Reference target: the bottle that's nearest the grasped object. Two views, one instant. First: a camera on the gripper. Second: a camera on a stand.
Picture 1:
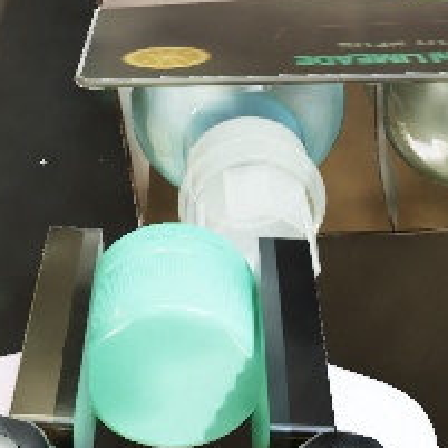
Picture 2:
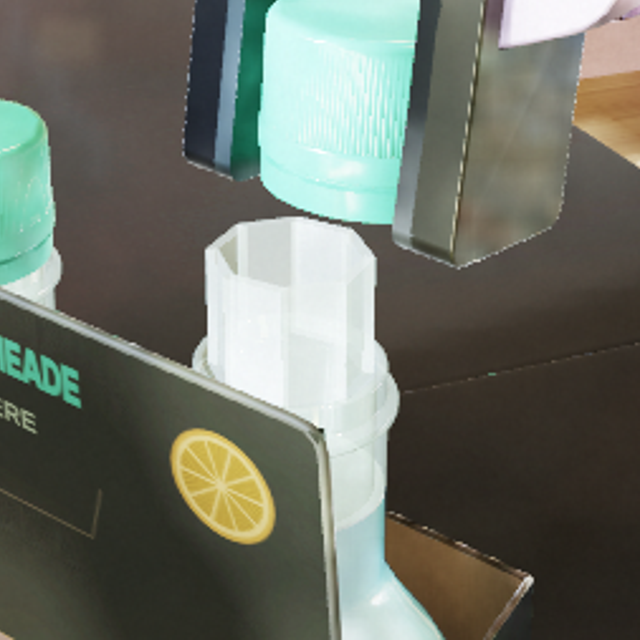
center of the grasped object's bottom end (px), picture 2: (371, 180)
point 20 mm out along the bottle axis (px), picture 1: (270, 331)
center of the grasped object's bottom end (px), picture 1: (173, 292)
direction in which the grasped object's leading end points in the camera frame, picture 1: [0.01, -0.52, 0.86]
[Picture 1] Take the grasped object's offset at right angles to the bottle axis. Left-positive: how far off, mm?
14 mm
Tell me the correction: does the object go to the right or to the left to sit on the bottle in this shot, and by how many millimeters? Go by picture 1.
To the right, 14 millimeters
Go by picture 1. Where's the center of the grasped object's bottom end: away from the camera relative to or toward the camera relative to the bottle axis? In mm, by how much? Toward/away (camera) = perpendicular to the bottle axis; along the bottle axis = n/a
toward, 4 mm
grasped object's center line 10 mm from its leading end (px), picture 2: (376, 95)
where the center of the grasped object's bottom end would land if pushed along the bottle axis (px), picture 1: (173, 242)
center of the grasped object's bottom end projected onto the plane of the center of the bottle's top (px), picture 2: (369, 298)
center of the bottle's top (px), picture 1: (259, 260)
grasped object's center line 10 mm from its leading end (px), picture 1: (172, 336)
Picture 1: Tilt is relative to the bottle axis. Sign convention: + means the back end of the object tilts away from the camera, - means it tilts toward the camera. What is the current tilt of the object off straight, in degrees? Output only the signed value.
+4
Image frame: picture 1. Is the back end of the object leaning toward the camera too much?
No
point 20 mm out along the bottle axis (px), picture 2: (289, 99)
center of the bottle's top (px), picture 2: (289, 253)
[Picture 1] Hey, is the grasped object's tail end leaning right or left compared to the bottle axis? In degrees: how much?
left, 1°
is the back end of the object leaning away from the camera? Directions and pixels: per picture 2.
yes
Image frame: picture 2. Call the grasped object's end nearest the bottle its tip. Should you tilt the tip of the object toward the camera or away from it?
away
